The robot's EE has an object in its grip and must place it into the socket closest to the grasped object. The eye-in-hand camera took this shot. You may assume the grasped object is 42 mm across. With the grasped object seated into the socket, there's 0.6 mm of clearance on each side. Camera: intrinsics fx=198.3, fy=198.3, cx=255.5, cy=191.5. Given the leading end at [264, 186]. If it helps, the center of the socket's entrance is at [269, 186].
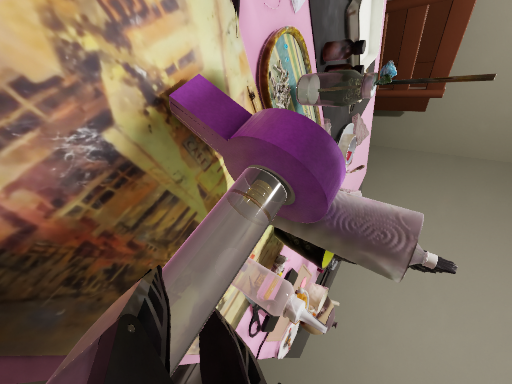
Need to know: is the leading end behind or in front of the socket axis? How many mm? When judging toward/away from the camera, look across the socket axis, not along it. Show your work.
Leading end at [264, 186], socket at [269, 186]
Gap along the axis ≈ 5.1 mm
Pushed straight in, it lands at [267, 181]
Its miss has a component of 2.7 px toward the viewer
Scale that way ≈ 0.54 px/mm
Offset = 2.7 / 0.54 = 5.0 mm
Answer: In front, 5.0 mm
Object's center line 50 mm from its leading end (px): [228, 234]
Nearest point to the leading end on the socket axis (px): [266, 190]
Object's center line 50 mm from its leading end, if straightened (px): [227, 234]
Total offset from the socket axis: 6.1 mm
